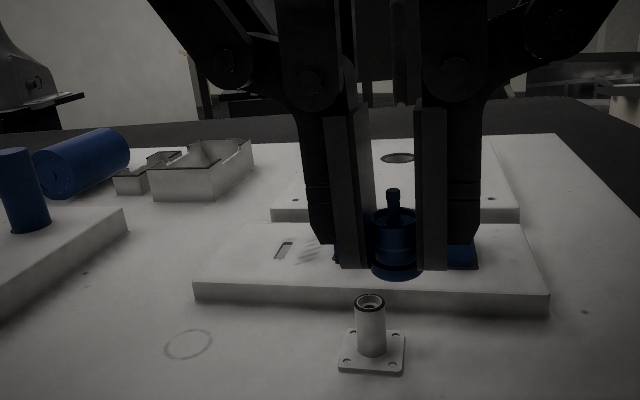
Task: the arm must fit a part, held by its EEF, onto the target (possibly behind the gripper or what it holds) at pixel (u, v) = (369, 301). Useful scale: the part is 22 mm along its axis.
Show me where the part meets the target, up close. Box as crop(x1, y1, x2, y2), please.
crop(300, 160, 500, 360)
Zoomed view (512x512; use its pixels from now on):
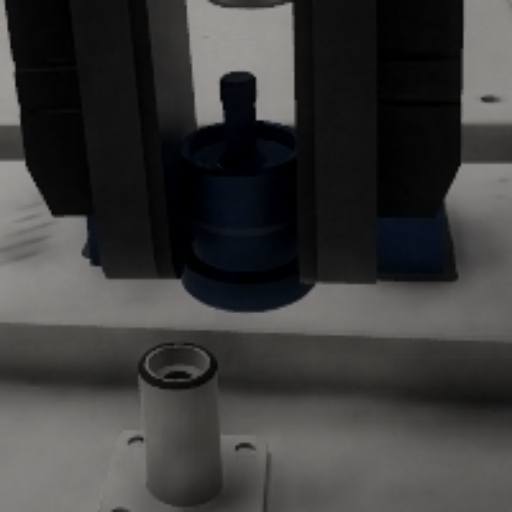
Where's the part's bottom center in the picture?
(249,277)
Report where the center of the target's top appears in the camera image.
(177,362)
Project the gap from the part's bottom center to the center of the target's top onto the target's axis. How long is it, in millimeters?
11.2 mm
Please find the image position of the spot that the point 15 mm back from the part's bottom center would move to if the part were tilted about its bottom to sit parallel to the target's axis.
(244,139)
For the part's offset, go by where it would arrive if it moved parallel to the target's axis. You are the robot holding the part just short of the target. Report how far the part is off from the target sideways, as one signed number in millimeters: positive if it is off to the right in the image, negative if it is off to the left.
+7.8 mm
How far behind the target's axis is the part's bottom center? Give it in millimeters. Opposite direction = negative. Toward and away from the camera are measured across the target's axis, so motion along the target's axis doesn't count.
-2.2
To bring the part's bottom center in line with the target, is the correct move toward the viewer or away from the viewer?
Away
